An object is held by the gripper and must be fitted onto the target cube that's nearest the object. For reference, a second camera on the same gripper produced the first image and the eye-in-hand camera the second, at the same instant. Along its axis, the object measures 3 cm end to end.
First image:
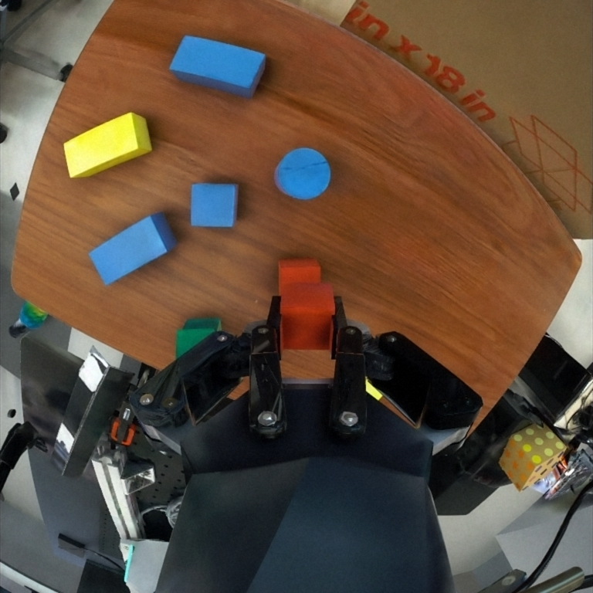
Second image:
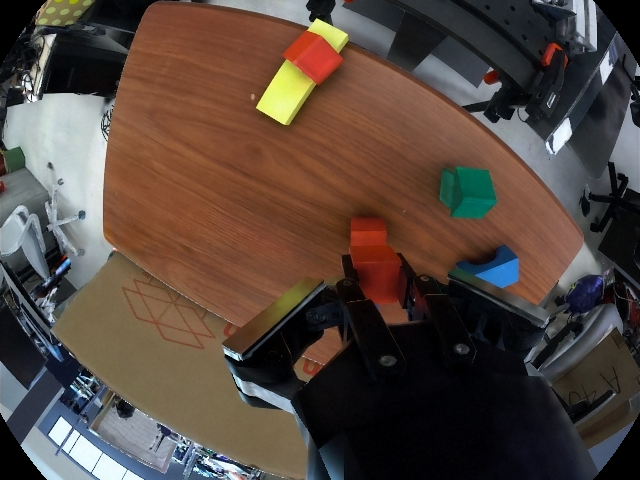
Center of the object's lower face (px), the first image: [306, 302]
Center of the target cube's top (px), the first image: [300, 286]
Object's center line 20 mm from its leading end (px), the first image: [306, 320]
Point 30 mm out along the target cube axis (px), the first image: [306, 302]
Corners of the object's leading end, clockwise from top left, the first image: [283, 281], [331, 282], [328, 321], [283, 320]
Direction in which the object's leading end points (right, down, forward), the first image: [0.02, -0.49, 0.87]
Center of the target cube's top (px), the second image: [368, 247]
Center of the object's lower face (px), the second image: [368, 264]
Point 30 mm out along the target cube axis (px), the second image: [369, 266]
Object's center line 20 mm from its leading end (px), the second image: [374, 276]
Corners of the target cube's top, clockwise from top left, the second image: [350, 230], [387, 231], [384, 263], [349, 262]
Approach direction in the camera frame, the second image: [0.14, -0.43, 0.89]
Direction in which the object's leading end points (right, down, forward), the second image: [0.01, -0.29, 0.96]
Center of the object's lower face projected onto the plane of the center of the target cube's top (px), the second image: [367, 246]
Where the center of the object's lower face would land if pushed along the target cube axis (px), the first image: [301, 287]
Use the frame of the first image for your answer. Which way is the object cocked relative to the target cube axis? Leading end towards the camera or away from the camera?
Towards
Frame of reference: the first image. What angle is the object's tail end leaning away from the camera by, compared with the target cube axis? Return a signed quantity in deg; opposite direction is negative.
6
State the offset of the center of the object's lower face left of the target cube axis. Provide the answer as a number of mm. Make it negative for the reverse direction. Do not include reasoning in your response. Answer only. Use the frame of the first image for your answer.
0.0
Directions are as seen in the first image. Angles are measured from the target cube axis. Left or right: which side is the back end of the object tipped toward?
Left
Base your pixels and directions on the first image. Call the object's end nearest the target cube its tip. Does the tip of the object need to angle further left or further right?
Further left
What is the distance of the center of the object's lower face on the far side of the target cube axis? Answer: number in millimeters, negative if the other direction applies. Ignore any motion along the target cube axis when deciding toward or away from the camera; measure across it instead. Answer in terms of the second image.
-0.7
